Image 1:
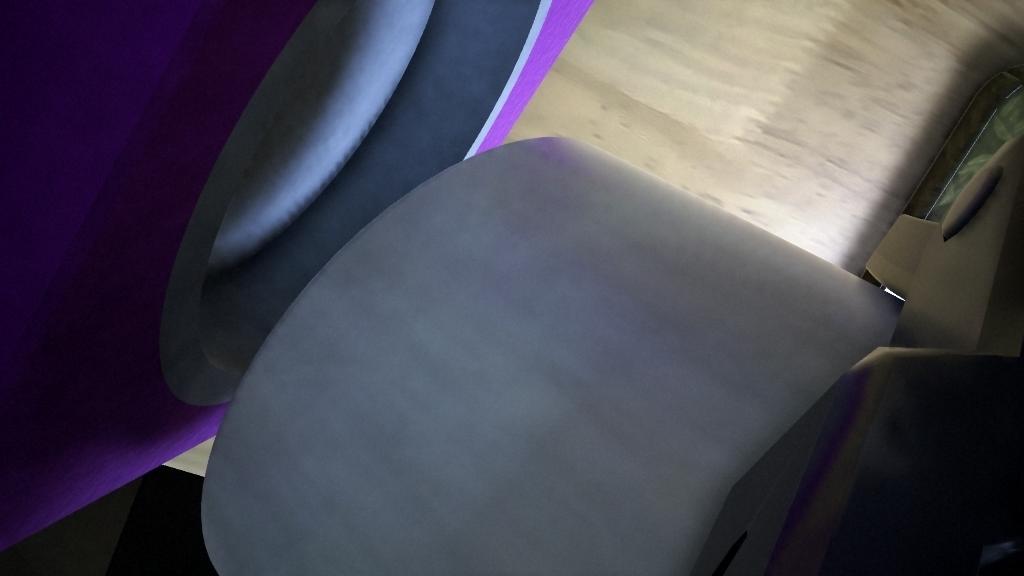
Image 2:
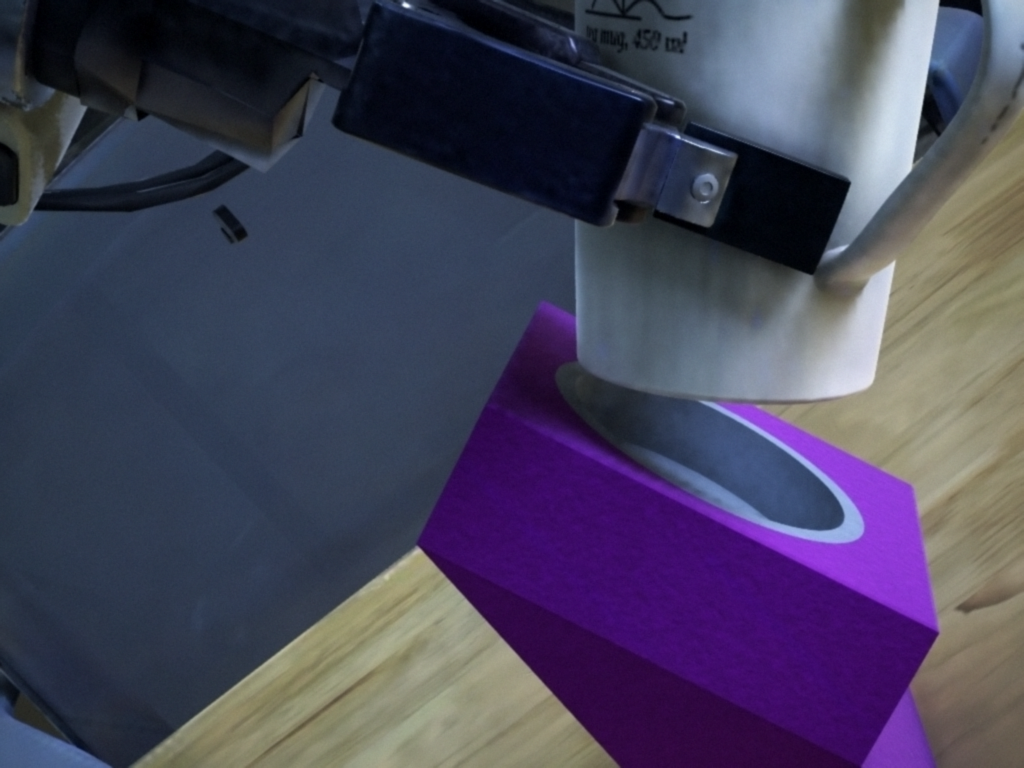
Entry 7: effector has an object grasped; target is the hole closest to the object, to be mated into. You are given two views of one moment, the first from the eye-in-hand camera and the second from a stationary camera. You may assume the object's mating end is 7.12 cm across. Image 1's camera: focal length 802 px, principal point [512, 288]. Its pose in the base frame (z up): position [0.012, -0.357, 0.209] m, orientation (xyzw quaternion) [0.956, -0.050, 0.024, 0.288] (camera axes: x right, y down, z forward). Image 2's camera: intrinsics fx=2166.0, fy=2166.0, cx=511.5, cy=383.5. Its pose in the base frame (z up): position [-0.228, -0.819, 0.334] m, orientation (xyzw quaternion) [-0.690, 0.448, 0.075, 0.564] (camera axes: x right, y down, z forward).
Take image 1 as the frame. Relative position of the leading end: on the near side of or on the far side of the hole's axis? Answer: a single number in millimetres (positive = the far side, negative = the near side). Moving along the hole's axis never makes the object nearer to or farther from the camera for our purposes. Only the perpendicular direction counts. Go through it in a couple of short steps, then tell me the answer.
Image 1: leading end at [445, 375], hole at [397, 149]
Image 2: leading end at [724, 372], hole at [710, 448]
Let g be the gap along the axis, d the offset away from image 1's camera, and s the offset downward in image 1
s ≈ 20.6 mm
In image 1 it looks 20.7 mm out along the axis: 0.96 g + 0.29 d - 0.03 s = 20.7
In image 2 it looks -5.5 mm across the axis (right is positive): 0.99 d - 0.14 s = -5.5
Solving: g = 23.0 mm, d = -2.6 mm
Answer: -2.6

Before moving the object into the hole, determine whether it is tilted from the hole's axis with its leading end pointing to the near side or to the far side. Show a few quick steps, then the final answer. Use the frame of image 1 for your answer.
If it were straight, the object would be seen about 85° from end-on
It's seen about 63° from end-on
Its back end leans 85 - 63 = 22° to the near side, so its leading end points to the far side
Answer: far side

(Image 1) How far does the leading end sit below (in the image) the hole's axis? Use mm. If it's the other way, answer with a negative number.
+20.6
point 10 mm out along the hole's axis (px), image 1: [457, 190]
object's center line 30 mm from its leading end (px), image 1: [625, 536]
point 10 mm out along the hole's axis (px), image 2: [729, 413]
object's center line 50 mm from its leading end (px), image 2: [741, 156]
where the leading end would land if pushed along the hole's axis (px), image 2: [678, 457]
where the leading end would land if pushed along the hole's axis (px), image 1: [301, 271]
